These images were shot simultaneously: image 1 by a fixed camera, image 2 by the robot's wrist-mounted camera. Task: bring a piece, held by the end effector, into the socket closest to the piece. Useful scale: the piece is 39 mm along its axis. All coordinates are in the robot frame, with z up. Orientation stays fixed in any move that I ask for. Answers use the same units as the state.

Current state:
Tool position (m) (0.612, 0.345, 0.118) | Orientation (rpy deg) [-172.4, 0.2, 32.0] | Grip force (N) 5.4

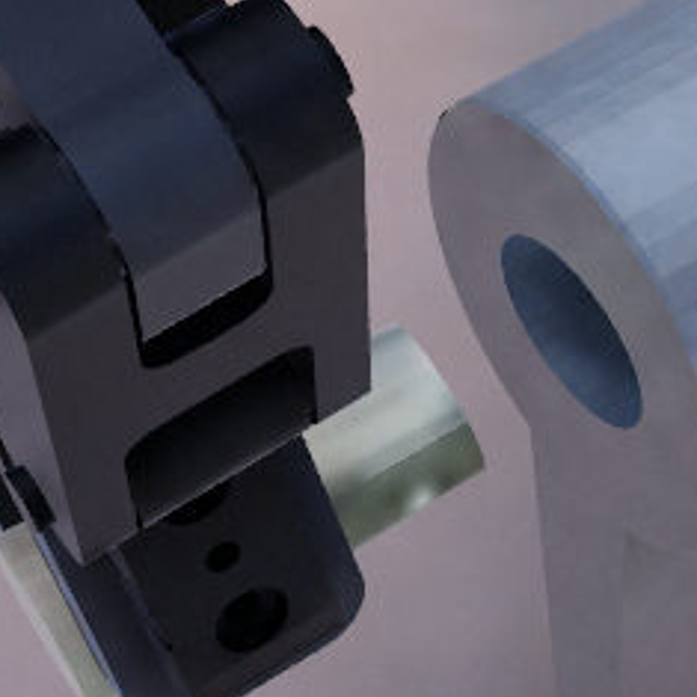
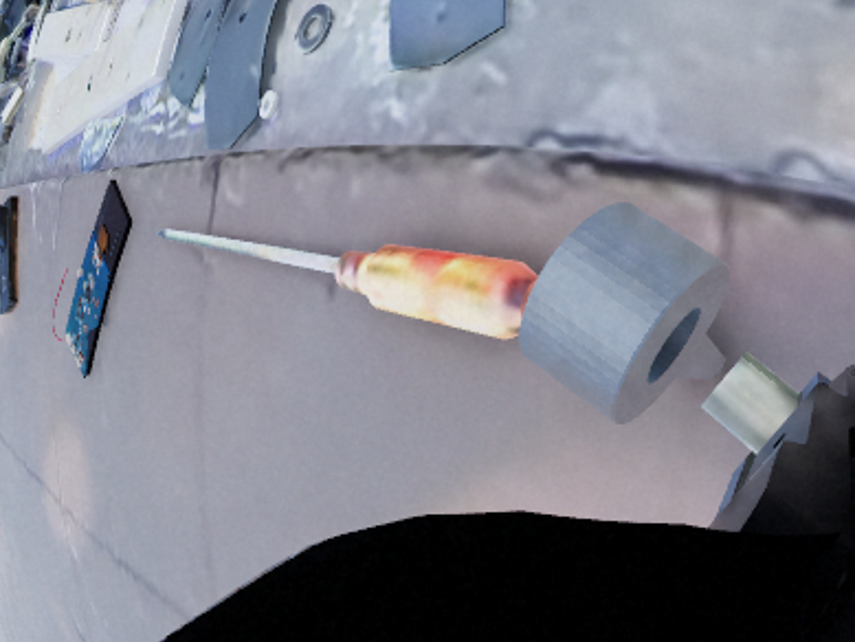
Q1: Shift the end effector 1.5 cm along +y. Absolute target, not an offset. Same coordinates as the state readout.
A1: (0.612, 0.360, 0.118)
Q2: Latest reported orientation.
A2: [-172.4, 0.2, 32.0]
